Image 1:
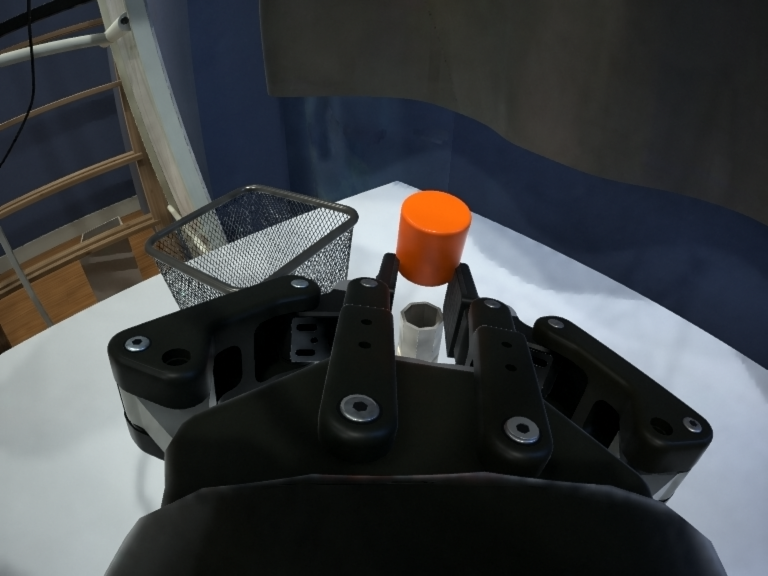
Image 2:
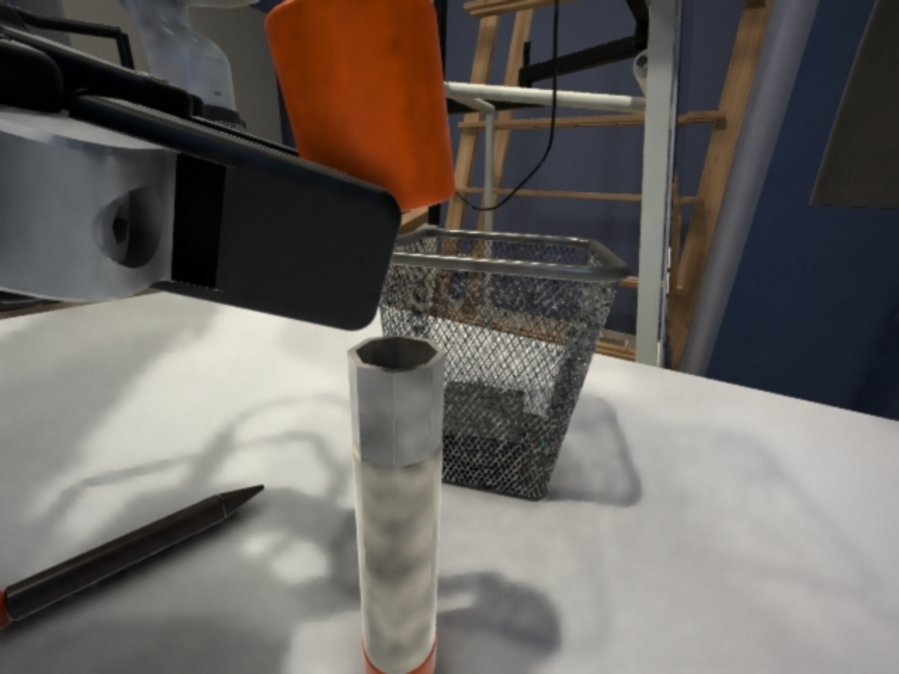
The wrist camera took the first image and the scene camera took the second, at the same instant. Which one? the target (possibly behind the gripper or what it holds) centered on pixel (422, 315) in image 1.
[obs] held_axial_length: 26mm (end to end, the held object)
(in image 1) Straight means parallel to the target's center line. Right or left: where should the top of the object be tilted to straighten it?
left
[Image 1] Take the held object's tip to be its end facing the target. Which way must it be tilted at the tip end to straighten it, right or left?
right
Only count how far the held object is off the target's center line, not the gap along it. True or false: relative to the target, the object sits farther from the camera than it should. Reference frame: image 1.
False
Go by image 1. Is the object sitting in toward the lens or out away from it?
in
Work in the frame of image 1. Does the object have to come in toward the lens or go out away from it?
out
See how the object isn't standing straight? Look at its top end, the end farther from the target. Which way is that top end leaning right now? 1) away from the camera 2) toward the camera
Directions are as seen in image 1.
2
